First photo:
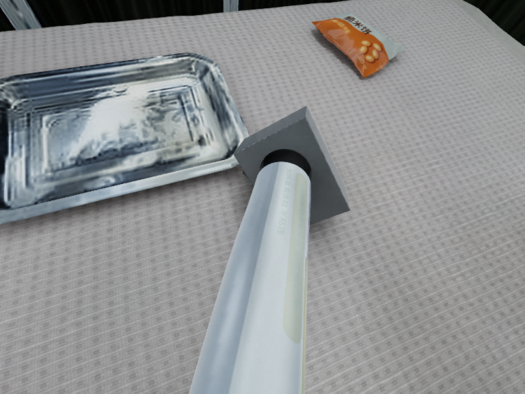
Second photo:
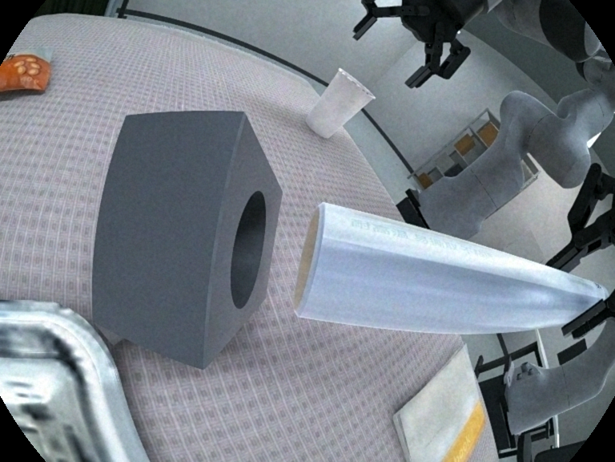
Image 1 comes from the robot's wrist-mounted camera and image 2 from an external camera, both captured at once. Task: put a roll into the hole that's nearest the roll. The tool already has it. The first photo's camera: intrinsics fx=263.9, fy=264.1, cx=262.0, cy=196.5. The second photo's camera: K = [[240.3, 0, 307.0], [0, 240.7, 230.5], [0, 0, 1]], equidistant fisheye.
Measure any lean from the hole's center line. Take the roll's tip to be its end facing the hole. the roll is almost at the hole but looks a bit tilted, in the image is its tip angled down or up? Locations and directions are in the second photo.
its tip is angled up.

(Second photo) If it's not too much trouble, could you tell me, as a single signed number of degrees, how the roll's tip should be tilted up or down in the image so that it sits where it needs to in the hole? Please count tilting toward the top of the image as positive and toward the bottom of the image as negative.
-2.4°

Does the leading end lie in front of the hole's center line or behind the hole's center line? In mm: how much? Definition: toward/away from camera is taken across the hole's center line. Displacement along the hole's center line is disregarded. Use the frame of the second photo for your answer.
0 mm

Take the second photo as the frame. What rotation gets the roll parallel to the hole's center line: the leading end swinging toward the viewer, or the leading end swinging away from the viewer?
away

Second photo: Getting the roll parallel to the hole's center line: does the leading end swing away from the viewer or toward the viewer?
away
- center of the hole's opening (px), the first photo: [285, 174]
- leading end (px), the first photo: [283, 184]
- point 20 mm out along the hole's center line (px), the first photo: [282, 185]
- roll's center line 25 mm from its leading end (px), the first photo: [279, 206]
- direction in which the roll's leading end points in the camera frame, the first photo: [0.15, -0.59, 0.79]
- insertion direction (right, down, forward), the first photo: [0.16, -0.49, 0.86]
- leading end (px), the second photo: [304, 258]
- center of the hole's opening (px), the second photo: [251, 249]
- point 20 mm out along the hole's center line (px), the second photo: [310, 259]
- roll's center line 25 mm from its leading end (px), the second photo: [374, 271]
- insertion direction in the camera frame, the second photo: [-0.99, -0.16, 0.02]
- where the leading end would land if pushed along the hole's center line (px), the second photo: [251, 249]
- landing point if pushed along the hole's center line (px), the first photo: [285, 174]

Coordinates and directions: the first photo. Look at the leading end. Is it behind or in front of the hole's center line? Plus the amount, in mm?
0 mm
